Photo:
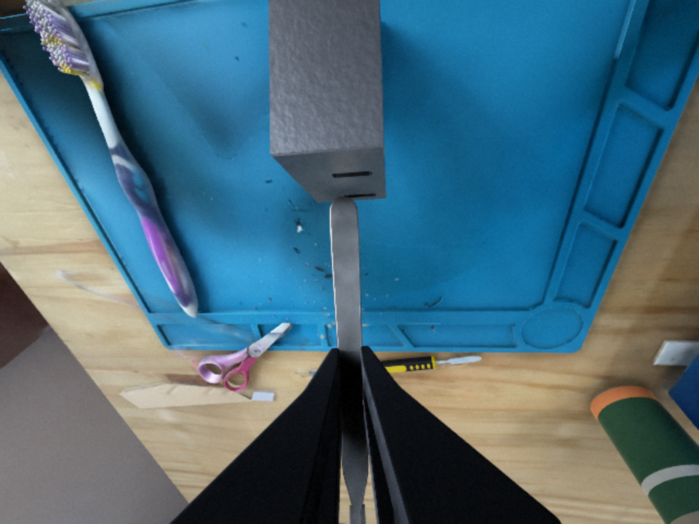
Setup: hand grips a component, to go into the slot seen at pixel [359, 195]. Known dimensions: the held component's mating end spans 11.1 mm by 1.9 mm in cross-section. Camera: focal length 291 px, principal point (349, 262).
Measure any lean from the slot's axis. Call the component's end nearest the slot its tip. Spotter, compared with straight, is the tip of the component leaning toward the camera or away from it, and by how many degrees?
Away from the camera, 3.7°

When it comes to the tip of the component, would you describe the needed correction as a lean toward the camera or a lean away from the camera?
Toward

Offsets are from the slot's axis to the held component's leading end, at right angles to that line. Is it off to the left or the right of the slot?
left

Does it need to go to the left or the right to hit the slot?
right

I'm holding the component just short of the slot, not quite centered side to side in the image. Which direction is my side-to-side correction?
Rightward.

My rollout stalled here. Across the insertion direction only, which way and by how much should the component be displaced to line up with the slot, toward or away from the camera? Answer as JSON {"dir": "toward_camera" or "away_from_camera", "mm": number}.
{"dir": "away_from_camera", "mm": 6.9}

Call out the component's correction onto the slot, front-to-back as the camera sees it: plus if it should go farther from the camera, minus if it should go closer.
+6.9 mm

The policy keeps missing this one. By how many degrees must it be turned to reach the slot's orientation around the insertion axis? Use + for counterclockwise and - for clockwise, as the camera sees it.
8.6°

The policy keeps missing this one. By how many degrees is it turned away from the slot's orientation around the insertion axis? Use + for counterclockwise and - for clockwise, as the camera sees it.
-8.6°

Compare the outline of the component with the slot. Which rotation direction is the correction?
Counterclockwise
